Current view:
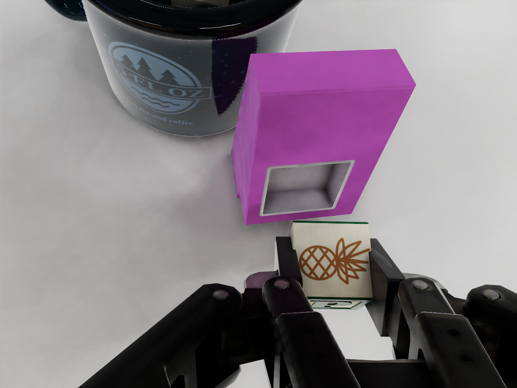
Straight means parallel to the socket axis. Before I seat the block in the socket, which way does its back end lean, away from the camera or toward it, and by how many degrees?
Away from the camera, by 9 degrees.
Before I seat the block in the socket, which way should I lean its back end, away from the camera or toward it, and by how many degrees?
Toward the camera, by 9 degrees.
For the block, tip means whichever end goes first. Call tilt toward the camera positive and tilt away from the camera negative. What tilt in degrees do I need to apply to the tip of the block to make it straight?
-9°
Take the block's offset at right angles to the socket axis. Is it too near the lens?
No
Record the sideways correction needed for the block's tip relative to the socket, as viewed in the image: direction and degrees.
Left, 13°
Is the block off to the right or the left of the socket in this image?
The right
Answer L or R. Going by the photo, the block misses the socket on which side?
R
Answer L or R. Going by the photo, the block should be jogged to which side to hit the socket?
L
